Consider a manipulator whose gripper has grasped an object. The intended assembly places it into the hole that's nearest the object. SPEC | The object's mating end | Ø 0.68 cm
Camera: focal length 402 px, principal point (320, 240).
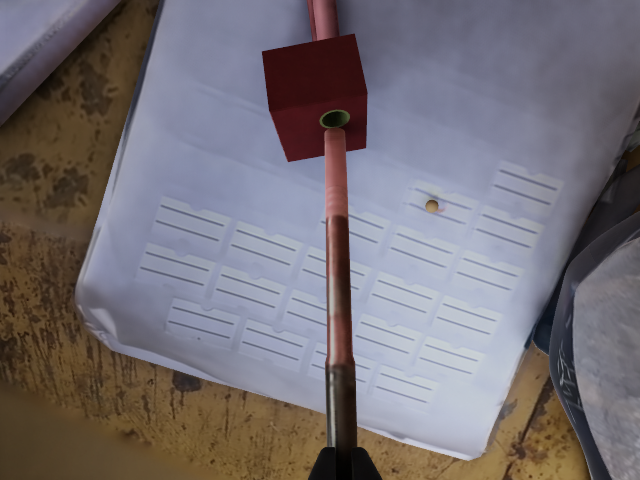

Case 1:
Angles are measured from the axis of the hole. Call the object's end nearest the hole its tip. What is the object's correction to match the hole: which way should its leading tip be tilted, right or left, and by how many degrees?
Left, 7.5 degrees
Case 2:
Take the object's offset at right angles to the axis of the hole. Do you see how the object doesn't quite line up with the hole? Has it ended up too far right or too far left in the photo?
It's ended up too far left.
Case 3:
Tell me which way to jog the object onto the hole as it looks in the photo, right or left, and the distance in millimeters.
Right, 1 millimeter
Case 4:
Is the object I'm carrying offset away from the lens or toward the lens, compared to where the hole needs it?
It's offset away from the lens.
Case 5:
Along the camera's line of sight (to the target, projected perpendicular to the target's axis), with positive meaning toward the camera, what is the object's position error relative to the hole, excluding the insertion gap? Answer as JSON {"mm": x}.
{"mm": -4}
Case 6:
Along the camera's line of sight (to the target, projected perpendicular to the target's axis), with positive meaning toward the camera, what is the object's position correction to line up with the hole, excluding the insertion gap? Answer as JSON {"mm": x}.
{"mm": 4}
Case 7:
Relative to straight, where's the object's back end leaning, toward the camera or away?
It's leaning toward the camera.
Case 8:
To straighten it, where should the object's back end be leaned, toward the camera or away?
It should be leaned away from the camera.
